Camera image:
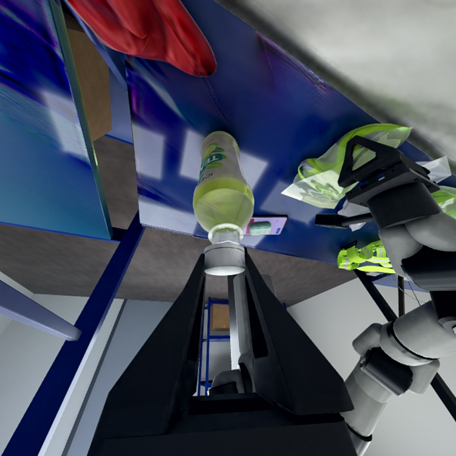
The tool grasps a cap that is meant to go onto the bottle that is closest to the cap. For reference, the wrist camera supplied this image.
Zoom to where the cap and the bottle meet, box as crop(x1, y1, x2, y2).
crop(170, 200, 270, 300)
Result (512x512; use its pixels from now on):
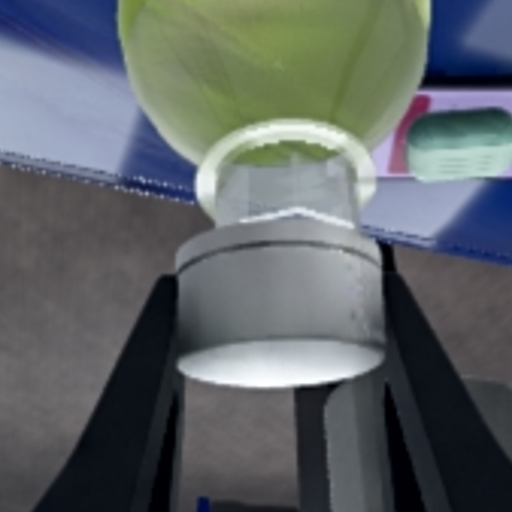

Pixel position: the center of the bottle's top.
(290, 253)

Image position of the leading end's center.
(278, 259)

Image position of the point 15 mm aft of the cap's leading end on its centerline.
(281, 359)

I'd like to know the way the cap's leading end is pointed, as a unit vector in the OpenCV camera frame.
[-0.04, -0.88, 0.48]

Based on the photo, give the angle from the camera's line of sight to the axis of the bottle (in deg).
56 degrees

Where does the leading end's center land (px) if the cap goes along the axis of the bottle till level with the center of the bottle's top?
(277, 229)

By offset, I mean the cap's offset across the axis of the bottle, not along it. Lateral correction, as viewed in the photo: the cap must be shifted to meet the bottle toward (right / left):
Right

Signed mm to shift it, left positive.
-2 mm

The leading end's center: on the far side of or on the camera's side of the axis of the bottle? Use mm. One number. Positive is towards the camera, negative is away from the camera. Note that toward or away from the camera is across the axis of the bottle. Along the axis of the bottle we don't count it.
7

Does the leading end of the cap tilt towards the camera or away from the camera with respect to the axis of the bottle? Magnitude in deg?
towards, 14 degrees

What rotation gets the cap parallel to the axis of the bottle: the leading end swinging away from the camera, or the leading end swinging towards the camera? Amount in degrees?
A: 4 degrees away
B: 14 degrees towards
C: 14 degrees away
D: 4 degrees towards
C

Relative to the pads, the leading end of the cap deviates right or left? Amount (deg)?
left, 1 degree
